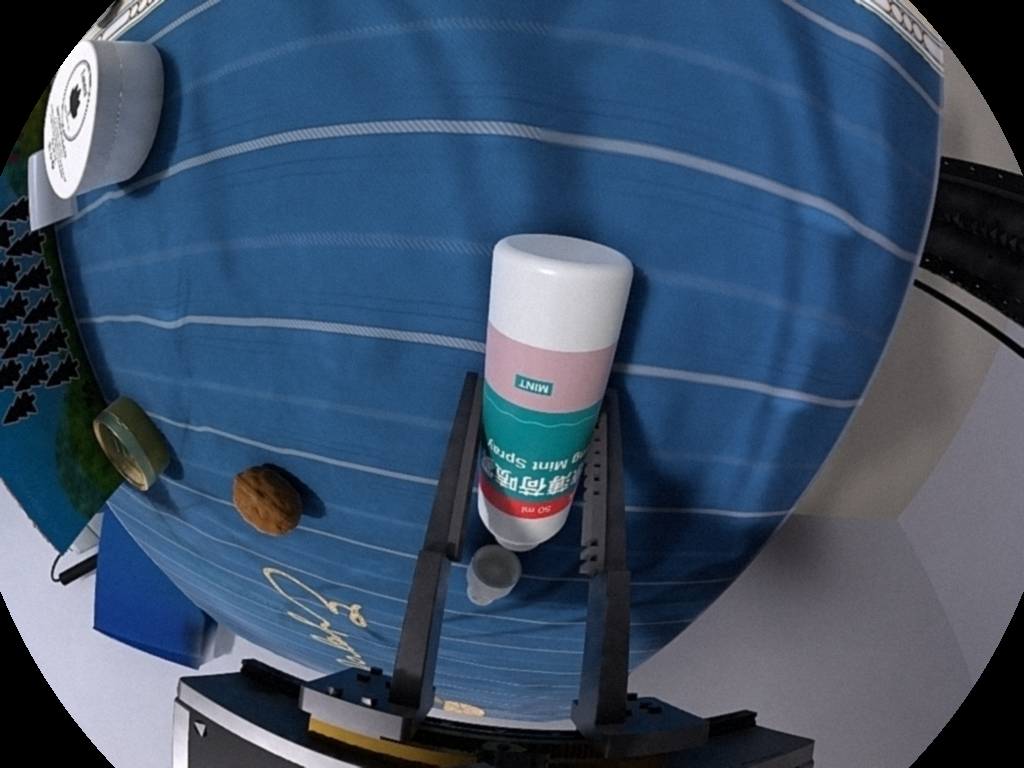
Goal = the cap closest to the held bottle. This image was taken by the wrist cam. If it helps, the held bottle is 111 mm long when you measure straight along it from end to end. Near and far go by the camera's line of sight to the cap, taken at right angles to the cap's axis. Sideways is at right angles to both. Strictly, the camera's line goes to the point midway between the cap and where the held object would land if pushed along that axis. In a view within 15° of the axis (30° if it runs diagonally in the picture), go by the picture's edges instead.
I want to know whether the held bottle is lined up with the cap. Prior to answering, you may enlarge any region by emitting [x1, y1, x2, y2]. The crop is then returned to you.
[420, 360, 670, 610]
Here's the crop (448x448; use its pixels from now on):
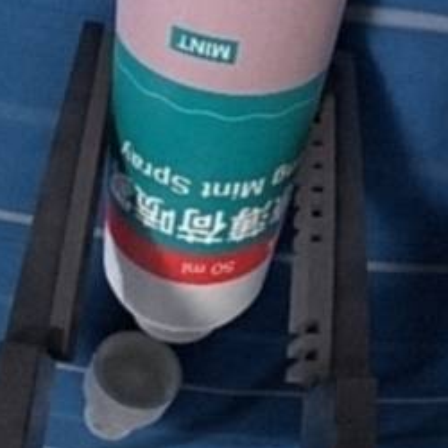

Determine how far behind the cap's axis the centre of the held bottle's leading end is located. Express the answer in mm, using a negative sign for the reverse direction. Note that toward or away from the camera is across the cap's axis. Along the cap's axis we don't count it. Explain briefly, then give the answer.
Leading end at (176, 305), cap at (138, 369)
Gap along the axis ≈ 35.2 mm
Pushed straight in, it lands at (136, 373)
Its miss has a component of 4.9 px toward the viewer
Scale that way ≈ 3.11 px/mm
Offset = 4.9 / 3.11 = 1.6 mm
So: -1.6

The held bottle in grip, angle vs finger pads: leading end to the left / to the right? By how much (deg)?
0 degrees

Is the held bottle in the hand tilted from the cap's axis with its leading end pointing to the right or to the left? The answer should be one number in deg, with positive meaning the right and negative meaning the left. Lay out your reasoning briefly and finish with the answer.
Leading end at (176, 305)
50 mm back along its center line: (205, 145)
If it were straight, that would be at (260, 153)
The difference has a component of 51.6 px to the left
At about 5.58 px/mm, that's 51.6 / 5.58 = 9.2 mm
Its rear end leans asin(9.2 / 50) = 11° that way, so its leading end points to the right
So: +11
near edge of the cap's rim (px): (120, 399)
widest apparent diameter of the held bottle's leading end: 90 px
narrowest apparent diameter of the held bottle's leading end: 72 px
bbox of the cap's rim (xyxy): [98, 334, 177, 405]
